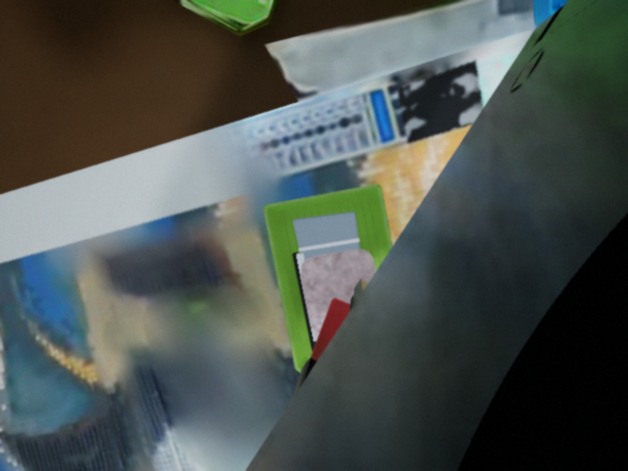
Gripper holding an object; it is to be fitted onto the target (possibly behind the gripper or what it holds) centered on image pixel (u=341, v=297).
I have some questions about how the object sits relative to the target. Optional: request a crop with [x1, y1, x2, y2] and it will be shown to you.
[250, 230, 490, 470]
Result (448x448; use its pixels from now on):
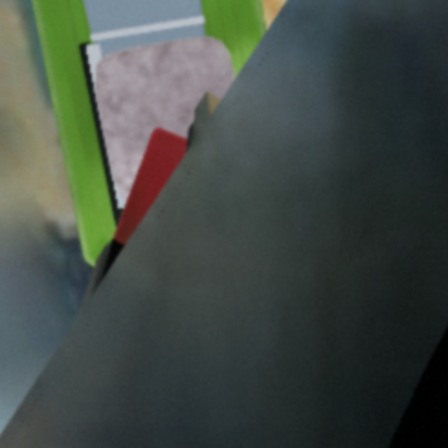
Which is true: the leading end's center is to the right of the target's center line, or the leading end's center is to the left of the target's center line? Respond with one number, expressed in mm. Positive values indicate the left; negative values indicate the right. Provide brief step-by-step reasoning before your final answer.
Leading end at (196, 207), target at (170, 126)
Gap along the axis ≈ 34.8 mm
Pushed straight on, it lands at (204, 142)
Its miss has a component of 36.0 px to the right
Scale that way ≈ 4.66 px/mm
Offset = 36.0 / 4.66 = 7.7 mm
Answer: -7.7
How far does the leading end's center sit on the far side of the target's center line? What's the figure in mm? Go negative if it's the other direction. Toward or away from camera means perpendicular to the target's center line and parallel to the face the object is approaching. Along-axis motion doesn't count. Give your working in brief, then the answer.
Leading end at (196, 207), target at (170, 126)
Gap along the axis ≈ 34.8 mm
Pushed straight on, it lands at (204, 142)
Its miss has a component of 8.5 px further from the camera
Scale that way ≈ 4.4 px/mm
Offset = 8.5 / 4.4 = 1.9 mm
Answer: 1.9
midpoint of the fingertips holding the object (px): (208, 215)
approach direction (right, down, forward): [0.14, -0.18, 0.97]
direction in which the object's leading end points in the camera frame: [0.14, -0.15, 0.98]
